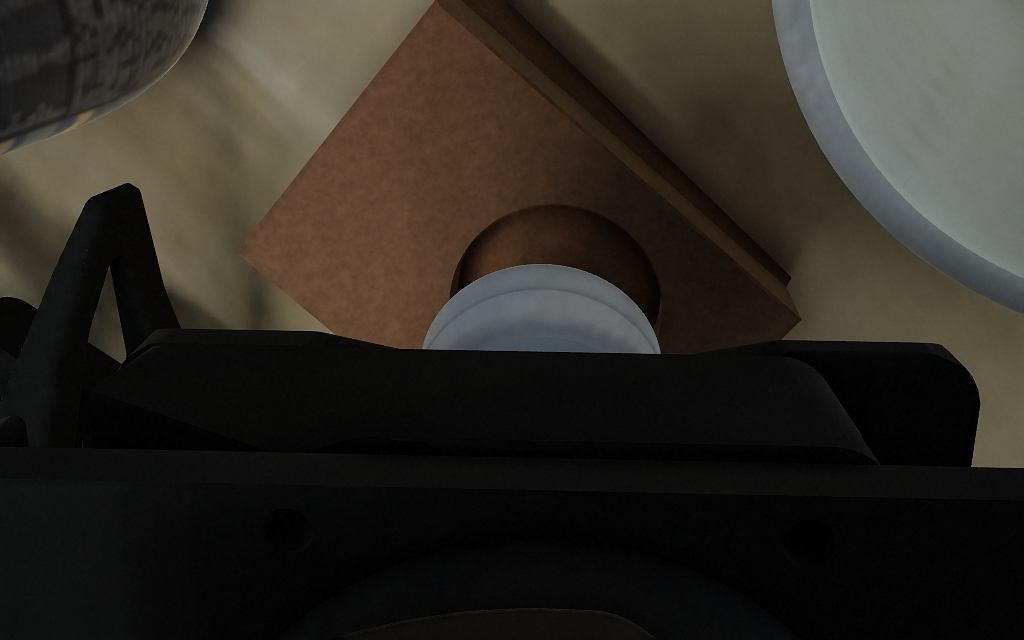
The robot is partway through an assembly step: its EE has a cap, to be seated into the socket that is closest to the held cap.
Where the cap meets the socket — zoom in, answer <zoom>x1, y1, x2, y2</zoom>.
<zoom>320, 140, 800, 620</zoom>
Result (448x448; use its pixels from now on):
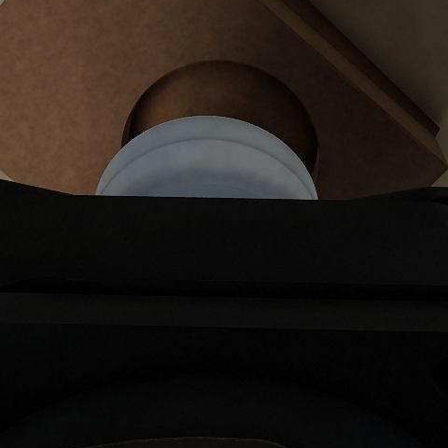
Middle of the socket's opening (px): (218, 157)
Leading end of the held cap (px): (205, 217)
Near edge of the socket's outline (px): (242, 62)
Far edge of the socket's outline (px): (196, 247)
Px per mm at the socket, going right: 4.6
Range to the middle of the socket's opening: 23.1 cm
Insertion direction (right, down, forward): [0.11, -0.29, 0.95]
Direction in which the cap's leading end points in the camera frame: [0.02, -0.45, 0.89]
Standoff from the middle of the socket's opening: 38 mm
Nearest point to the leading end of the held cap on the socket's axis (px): (204, 215)
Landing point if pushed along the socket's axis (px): (220, 158)
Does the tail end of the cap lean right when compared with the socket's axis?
Yes
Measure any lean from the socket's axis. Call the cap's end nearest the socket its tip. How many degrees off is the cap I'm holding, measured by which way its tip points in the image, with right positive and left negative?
-7°
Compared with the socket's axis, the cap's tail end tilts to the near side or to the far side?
Far side
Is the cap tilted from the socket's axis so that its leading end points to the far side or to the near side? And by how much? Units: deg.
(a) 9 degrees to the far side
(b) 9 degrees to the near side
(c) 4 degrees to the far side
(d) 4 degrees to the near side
b
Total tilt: 11 degrees
